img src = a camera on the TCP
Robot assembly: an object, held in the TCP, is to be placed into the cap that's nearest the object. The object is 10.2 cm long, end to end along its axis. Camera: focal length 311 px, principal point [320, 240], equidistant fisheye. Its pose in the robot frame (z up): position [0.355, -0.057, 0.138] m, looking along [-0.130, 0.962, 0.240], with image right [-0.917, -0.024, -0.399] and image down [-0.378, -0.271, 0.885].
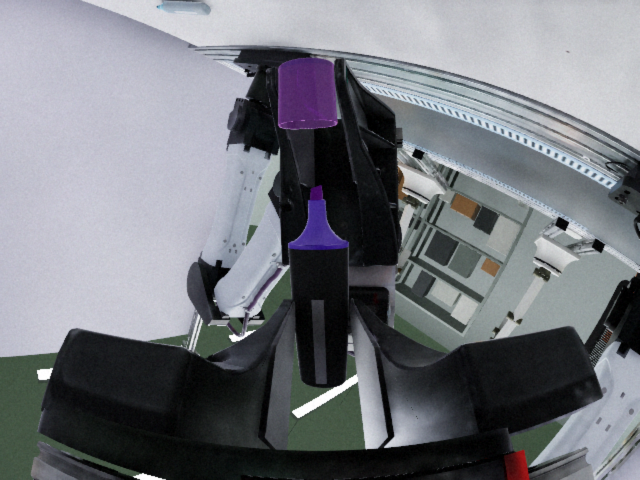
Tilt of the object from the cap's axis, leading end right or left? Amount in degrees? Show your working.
Leading end at [316, 185]
50 mm back along its center line: [320, 292]
If it were straight, that would be at [319, 293]
The difference has a component of 0.6 px right
At about 2.13 px/mm, that's 0.6 / 2.13 = 0.3 mm
Its back end leans asin(0.3 / 50) = 0° that way
So: 0°

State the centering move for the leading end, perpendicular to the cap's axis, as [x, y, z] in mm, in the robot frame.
[2.8, 0.5, 1.4]

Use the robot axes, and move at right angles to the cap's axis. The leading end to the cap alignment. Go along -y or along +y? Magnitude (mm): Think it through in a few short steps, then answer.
Move right ≈ -3.1 mm, along [-0.91, 0.00, -0.42]
Move farther from the camera ≈ 0.5 mm, along [-0.06, 0.99, 0.14]
y: -3.1 × 0.0 + 0.5 × 0.99 = 0.5 mm
So: 0.5 mm +y

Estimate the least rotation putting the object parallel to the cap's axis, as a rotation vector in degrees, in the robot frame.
[2, 0, 1]

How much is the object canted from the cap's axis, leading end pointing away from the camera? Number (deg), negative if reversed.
-2

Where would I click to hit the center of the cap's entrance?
[307, 124]

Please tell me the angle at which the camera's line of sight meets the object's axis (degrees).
89

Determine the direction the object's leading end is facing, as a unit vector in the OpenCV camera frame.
[-0.03, -0.99, -0.16]

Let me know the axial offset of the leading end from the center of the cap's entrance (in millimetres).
28.2

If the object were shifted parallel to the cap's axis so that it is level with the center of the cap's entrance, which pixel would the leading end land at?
[314, 124]

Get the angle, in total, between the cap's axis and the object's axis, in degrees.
2
